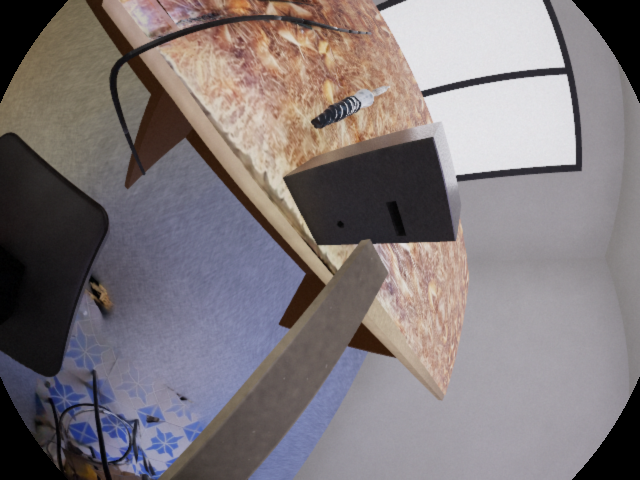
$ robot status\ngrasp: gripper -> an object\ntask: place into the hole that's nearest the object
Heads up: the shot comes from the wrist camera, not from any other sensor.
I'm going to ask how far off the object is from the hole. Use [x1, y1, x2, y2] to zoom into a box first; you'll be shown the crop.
[200, 140, 510, 450]
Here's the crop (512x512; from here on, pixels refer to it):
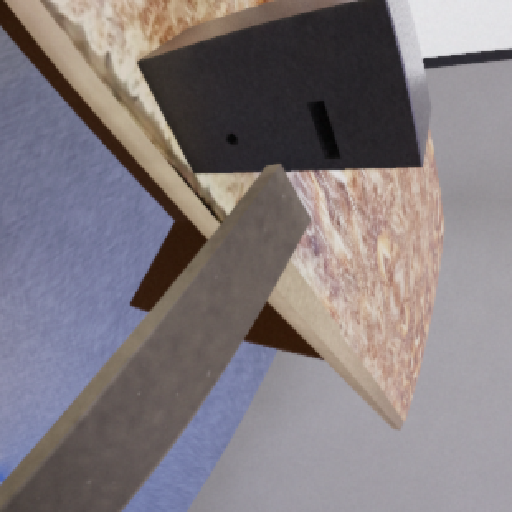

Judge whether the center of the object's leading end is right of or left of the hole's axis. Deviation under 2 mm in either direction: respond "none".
none

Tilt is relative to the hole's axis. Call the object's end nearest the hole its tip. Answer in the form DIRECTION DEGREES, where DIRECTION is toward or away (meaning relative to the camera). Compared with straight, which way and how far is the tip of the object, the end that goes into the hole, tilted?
toward 2.5

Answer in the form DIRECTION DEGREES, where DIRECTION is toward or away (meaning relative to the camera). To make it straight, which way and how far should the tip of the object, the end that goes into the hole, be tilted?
away 2.5

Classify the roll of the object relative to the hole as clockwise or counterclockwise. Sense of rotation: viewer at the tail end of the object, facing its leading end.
Counterclockwise

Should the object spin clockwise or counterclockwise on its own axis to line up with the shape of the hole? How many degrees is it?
8.3 degrees clockwise

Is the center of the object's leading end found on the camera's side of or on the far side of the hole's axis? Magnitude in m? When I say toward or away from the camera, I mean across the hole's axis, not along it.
0.0001 m to the far side

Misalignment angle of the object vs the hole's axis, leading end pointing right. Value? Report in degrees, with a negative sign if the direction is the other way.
1.3
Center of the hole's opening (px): (324, 131)
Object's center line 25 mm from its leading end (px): (249, 256)
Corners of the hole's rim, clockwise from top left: (306, 102), (323, 100), (340, 158), (325, 158)
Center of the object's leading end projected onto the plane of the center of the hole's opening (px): (324, 131)
